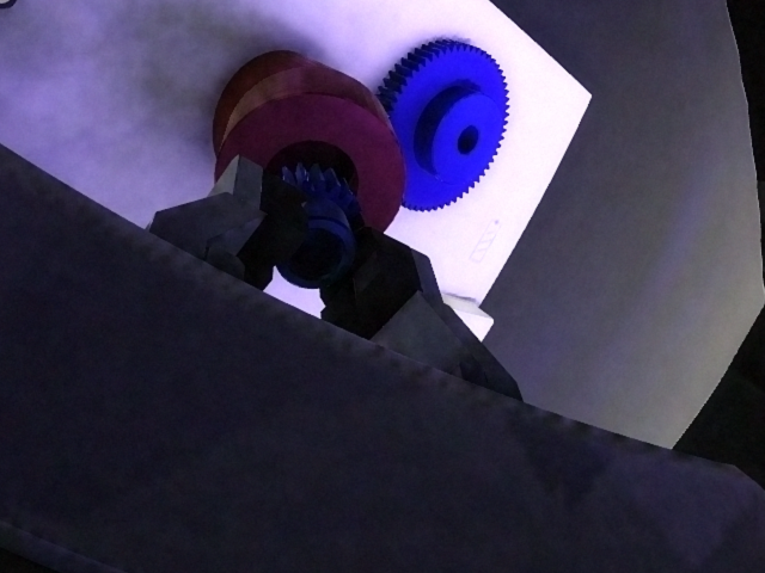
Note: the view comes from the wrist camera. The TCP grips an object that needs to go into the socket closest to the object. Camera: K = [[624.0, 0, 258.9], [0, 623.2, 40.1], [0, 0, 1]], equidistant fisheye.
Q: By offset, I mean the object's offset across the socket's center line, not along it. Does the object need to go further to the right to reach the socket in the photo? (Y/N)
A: Y
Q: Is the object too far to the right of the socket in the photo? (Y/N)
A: N
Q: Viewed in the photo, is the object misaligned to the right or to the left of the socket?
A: Left
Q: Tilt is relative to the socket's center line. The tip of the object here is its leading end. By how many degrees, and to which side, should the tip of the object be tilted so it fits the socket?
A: 6° to the right
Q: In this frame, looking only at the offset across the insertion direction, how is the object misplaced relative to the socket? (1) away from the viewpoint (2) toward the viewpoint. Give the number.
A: 2
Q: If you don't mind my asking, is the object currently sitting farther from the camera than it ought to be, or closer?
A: closer
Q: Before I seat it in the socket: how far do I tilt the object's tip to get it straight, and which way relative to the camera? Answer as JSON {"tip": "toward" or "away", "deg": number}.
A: {"tip": "toward", "deg": 4}
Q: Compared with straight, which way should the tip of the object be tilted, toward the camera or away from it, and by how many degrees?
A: Toward the camera, 4°
